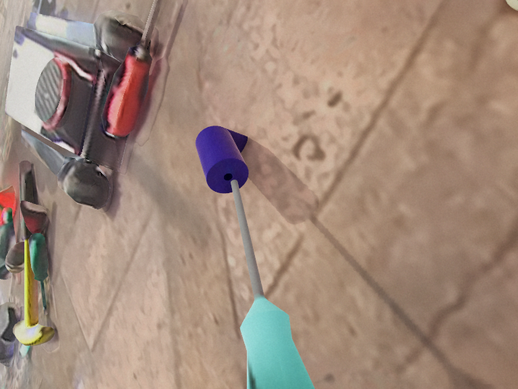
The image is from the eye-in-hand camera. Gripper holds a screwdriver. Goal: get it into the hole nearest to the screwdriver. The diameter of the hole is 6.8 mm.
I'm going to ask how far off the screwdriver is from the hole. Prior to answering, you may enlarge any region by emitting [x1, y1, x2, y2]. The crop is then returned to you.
[190, 140, 290, 240]
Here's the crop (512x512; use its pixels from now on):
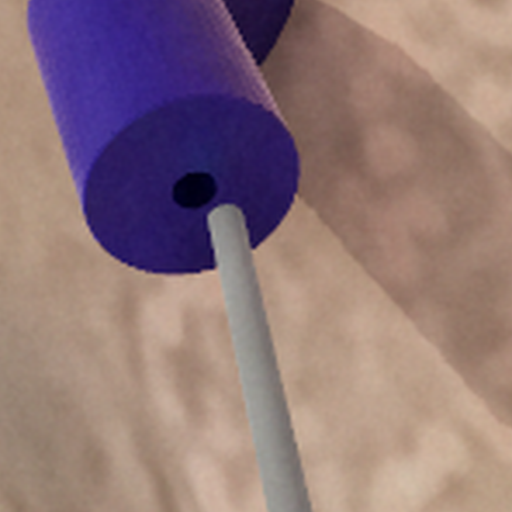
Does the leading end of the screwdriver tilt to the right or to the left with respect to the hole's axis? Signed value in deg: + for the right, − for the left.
7
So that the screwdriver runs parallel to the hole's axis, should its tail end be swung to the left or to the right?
Right
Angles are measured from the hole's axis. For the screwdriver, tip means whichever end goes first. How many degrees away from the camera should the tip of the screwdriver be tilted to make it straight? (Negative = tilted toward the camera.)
-4°
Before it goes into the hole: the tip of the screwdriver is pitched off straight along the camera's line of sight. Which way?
Away from the lens
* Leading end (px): (226, 218)
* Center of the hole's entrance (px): (194, 190)
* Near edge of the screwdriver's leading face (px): (220, 205)
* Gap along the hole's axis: 8.1 mm
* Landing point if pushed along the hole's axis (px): (212, 186)
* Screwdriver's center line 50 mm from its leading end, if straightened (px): (332, 469)
